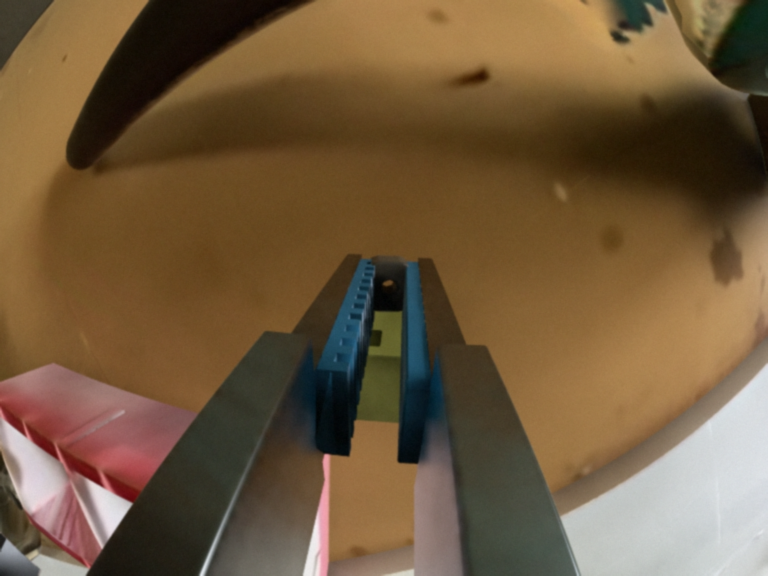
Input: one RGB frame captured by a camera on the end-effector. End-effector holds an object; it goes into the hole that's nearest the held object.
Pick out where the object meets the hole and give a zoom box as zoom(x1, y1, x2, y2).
zoom(320, 240, 500, 420)
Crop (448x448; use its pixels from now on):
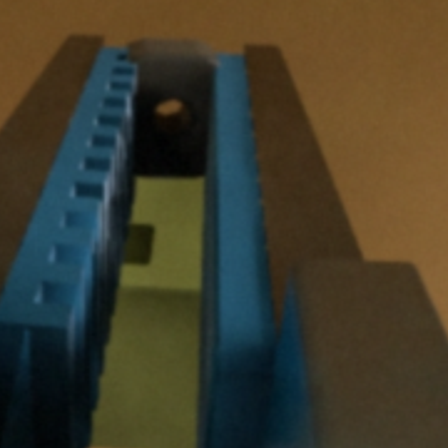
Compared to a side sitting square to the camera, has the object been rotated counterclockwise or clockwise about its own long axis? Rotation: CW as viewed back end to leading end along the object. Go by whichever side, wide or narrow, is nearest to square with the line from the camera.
Counterclockwise
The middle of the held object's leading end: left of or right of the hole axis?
Right
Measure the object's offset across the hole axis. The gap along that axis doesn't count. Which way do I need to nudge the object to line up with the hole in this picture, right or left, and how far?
Left, 6 mm
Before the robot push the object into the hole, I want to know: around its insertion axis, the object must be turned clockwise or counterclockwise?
Clockwise
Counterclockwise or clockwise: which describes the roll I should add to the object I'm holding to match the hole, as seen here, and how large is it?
Clockwise, 8.4°.
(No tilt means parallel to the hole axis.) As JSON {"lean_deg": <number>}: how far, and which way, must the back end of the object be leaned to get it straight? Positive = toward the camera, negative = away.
{"lean_deg": 8.8}
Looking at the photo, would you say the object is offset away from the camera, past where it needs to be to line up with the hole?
No
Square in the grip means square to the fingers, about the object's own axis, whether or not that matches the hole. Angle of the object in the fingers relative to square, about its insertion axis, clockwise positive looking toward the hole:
-7.7°
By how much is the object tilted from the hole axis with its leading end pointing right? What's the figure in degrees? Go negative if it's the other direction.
-1.0
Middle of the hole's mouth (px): [107, 241]
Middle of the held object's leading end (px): [166, 166]
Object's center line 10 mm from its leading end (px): [171, 71]
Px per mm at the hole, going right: 8.7
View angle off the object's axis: 67.7°
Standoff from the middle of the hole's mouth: 14 mm
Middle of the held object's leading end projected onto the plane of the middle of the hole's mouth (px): [162, 275]
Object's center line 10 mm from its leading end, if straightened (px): [169, 76]
